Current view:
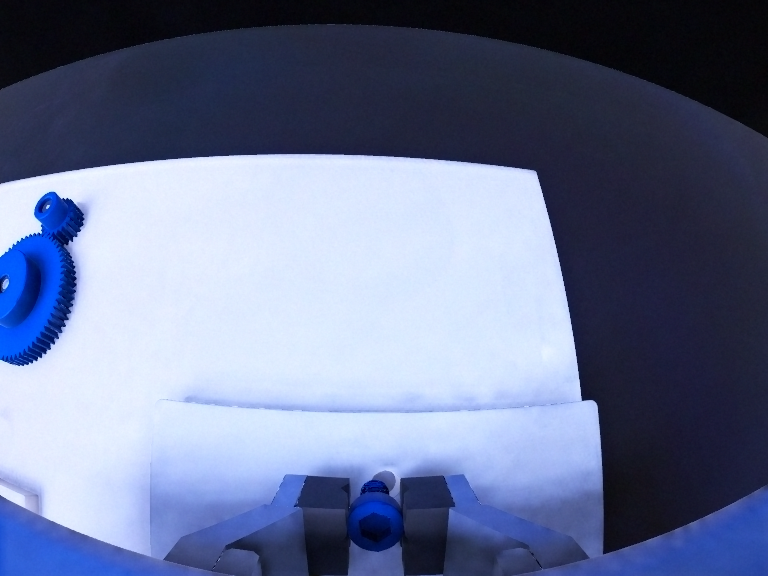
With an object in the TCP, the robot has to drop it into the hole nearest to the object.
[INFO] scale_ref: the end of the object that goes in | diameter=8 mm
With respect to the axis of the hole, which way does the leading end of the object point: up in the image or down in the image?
Up
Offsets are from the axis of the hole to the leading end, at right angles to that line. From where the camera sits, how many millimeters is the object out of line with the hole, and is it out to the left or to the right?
3.5 mm, to the left
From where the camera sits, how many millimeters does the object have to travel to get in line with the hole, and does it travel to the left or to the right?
3.5 mm, to the right
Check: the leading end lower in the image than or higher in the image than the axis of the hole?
Lower
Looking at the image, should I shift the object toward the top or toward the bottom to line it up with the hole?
Shift it toward the top of the image.
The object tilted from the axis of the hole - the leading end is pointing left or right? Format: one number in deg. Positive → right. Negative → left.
3
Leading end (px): (374,492)
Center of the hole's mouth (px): (385,485)
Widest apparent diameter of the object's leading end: 29 px
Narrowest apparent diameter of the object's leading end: 26 px
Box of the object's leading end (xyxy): [360, 479, 388, 505]
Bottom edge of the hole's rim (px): (385,499)
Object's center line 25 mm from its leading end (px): (375,522)
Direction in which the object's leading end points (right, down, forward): [-0.03, 0.24, 0.97]
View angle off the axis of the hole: 8°
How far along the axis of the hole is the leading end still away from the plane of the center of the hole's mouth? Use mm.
Hard to tell when looking along the axis: roughly 1 to 13 mm. A look from the side would settle it.
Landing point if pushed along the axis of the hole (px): (373,490)
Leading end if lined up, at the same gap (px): (387,486)
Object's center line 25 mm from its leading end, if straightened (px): (381,505)
